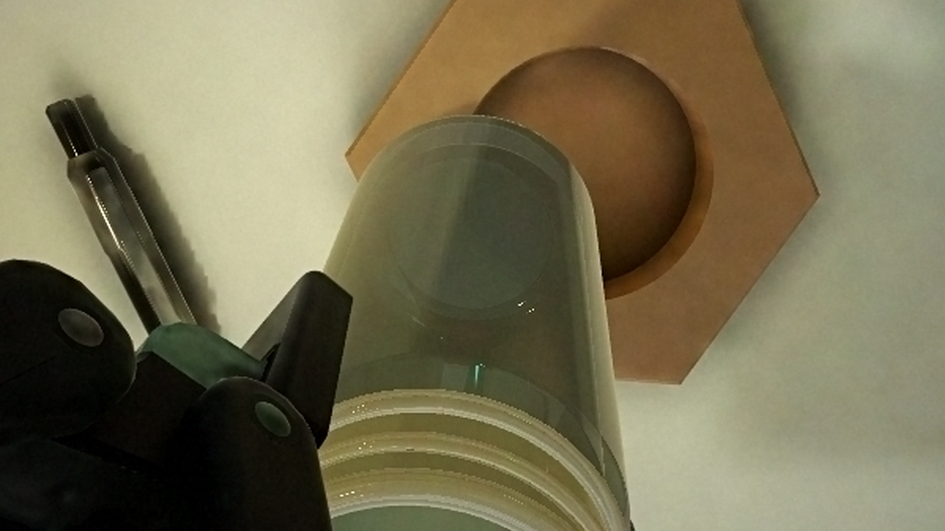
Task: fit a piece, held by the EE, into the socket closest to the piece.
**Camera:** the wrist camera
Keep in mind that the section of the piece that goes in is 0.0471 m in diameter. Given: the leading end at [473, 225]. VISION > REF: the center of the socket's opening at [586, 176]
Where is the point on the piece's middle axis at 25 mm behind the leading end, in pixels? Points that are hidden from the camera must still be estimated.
[465, 285]

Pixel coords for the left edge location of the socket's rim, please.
[456, 176]

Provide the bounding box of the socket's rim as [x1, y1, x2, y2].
[457, 46, 713, 301]

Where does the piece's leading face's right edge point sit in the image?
[592, 229]

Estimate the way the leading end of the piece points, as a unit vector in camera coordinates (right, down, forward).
[0.03, -0.39, 0.92]

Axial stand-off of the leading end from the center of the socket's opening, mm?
Hard to tell from nearly end-on: roughly 0 to 15 mm. A look from the side would settle it.

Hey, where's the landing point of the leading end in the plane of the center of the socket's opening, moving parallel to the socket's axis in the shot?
[471, 218]

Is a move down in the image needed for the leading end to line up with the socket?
no

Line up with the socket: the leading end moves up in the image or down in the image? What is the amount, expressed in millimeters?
8.5 mm up

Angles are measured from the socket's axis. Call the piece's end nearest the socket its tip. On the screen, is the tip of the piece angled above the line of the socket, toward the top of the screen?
Yes

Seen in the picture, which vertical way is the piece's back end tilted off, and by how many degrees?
Down, 14.8°

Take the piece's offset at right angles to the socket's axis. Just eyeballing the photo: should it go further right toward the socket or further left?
It should go further right.

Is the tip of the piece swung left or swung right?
It's swung right.

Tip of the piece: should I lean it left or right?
Left.
